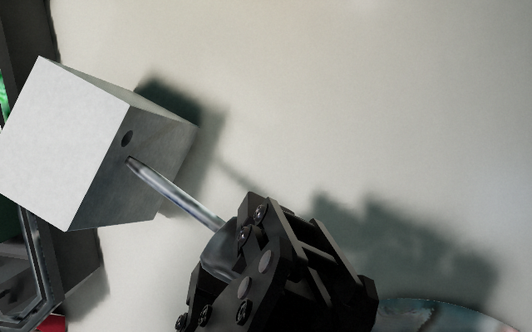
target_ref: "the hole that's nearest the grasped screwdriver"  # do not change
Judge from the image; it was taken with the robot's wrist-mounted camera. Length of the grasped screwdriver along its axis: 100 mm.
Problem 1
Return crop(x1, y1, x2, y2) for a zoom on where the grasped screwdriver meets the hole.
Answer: crop(100, 110, 230, 240)
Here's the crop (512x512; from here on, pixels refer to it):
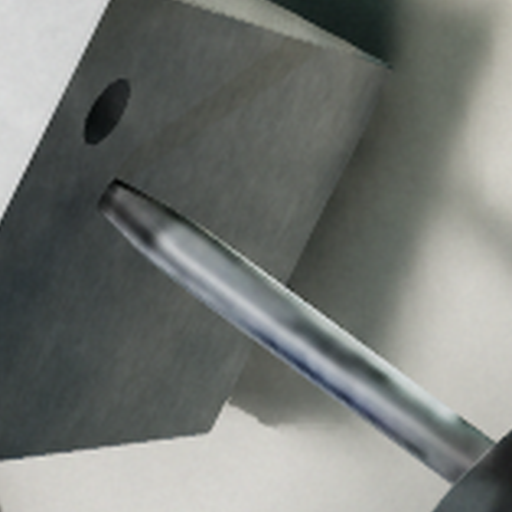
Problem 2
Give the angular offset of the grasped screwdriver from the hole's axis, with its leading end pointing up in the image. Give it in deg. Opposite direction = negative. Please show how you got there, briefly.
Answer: Leading end at (106, 193)
30 mm back along its center line: (376, 403)
If it were straight, that would be at (396, 357)
The difference has a component of 50.9 px down in the image
At about 11.84 px/mm, that's 50.9 / 11.84 = 4.3 mm
Its back end leans asin(4.3 / 30) = 8° that way, so its leading end points up in the image
Final answer: 8
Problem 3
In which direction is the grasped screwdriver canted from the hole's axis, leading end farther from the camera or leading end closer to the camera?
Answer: Closer
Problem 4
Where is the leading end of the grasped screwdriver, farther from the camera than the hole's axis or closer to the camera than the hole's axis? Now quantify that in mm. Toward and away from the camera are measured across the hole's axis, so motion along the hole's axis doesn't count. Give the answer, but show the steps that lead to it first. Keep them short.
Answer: Leading end at (106, 193), hole at (107, 111)
Gap along the axis ≈ 1.1 mm
Pushed straight in, it lands at (96, 187)
Its miss has a component of 28.6 px farther from the camera
Scale that way ≈ 4.72 px/mm
Offset = 28.6 / 4.72 = 6.1 mm
Final answer: 6.1 mm farther
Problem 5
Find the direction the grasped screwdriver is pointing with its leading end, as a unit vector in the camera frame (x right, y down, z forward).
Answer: [-0.79, -0.60, 0.09]
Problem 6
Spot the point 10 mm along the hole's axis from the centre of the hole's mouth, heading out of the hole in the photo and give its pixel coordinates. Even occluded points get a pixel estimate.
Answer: (204, 166)
